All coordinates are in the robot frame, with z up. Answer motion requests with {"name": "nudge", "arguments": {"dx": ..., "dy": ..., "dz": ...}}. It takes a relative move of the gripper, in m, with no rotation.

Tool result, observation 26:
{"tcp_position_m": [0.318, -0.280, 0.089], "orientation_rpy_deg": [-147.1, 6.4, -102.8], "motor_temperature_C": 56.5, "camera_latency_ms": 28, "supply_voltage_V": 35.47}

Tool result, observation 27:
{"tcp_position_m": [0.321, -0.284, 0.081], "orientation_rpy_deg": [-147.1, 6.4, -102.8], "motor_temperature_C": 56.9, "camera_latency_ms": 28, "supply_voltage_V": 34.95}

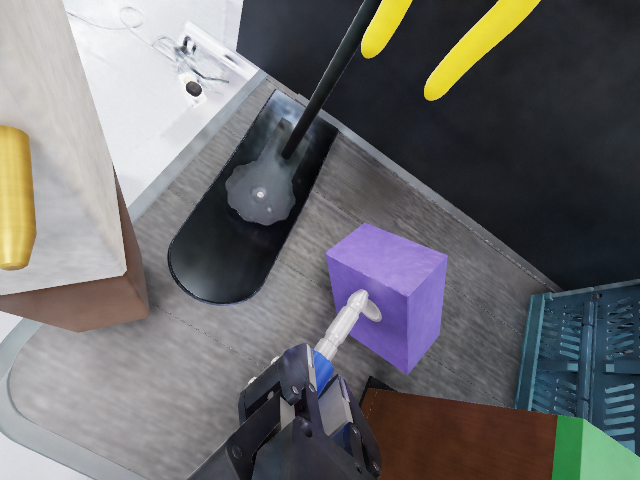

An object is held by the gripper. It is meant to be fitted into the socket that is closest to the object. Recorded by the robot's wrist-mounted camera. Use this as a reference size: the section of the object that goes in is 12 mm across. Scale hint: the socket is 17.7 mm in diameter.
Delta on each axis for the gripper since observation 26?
[0.003, -0.004, -0.008]
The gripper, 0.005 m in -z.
{"name": "nudge", "arguments": {"dx": 0.000, "dy": 0.000, "dz": -0.005}}
